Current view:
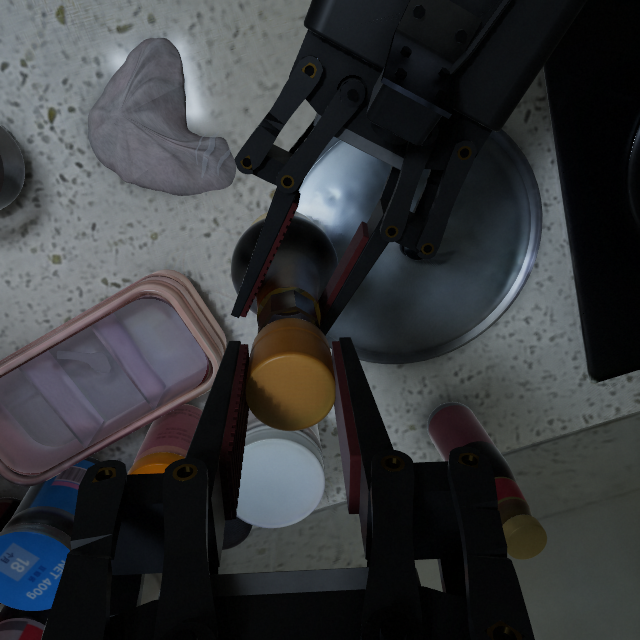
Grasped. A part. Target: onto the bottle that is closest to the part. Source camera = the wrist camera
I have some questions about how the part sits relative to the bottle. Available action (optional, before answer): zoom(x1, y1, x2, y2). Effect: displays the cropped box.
zoom(220, 290, 350, 420)
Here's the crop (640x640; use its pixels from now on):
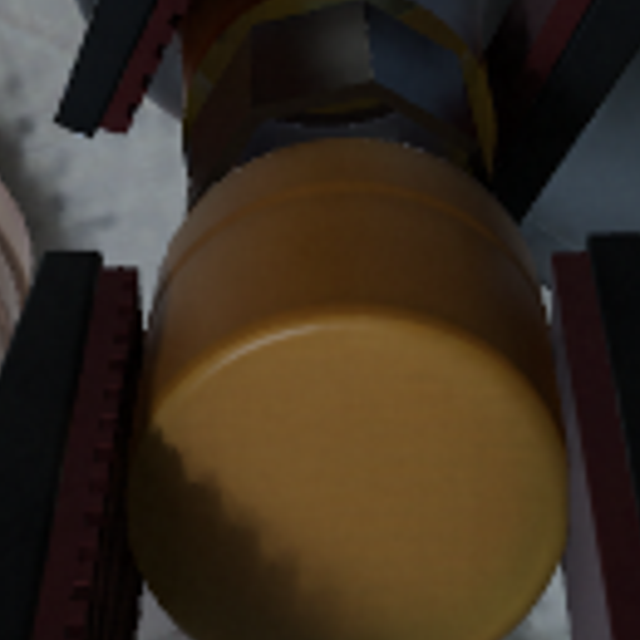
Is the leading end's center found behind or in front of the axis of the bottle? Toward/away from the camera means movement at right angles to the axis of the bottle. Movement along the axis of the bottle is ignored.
Behind
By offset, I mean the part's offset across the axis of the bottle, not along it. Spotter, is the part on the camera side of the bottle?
No
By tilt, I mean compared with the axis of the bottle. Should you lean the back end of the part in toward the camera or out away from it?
toward
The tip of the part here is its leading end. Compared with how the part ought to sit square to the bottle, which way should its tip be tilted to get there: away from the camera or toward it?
Away from the camera
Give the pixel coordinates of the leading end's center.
(348, 311)
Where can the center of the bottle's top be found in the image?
(347, 236)
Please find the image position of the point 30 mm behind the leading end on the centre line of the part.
(349, 499)
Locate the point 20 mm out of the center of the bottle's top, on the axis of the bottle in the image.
(353, 320)
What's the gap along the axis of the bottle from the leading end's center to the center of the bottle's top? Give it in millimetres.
7.4 mm
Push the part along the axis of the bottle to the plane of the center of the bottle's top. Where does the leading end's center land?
(346, 280)
